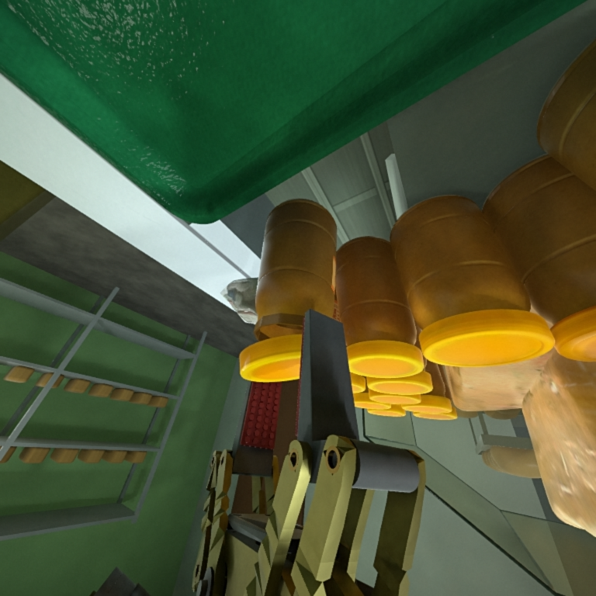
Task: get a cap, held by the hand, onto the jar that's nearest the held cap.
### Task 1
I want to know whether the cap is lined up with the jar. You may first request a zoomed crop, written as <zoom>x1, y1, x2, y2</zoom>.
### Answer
<zoom>210, 250, 370, 410</zoom>
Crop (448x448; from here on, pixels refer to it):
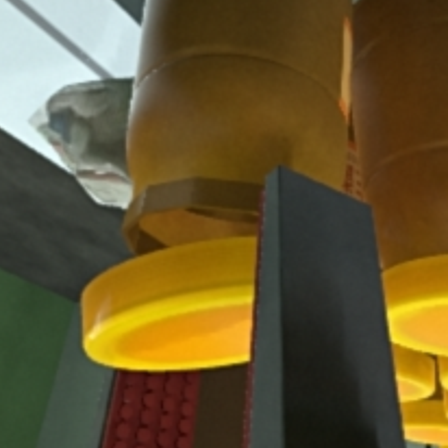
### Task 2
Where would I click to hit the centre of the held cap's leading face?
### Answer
[217, 289]
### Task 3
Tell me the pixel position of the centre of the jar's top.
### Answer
[225, 252]
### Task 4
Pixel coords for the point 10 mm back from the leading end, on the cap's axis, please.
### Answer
[223, 334]
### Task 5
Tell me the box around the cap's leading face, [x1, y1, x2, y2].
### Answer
[81, 236, 346, 327]
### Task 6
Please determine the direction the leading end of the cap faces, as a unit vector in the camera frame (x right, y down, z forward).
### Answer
[-0.14, -0.84, 0.52]
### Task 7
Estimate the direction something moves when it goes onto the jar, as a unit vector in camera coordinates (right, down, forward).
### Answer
[0.12, -0.83, 0.54]
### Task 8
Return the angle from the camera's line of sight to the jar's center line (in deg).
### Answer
69
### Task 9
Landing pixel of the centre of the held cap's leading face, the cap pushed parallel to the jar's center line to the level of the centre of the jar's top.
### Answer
[225, 236]
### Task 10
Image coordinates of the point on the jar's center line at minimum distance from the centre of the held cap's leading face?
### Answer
[218, 302]
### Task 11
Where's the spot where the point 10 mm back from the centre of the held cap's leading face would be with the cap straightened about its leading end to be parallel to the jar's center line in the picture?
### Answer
[210, 334]
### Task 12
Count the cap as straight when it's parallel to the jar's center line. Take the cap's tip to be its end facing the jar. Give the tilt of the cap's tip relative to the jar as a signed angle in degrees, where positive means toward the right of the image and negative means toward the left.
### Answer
-15°
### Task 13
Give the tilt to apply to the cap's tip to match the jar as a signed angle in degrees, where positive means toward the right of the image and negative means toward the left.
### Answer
+15°
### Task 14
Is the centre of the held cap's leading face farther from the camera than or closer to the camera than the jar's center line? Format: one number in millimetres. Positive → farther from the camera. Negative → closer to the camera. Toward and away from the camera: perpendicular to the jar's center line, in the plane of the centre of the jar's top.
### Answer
-10.0
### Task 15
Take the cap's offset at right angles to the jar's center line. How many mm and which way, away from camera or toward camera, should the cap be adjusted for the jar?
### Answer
10.0 mm away from the camera.
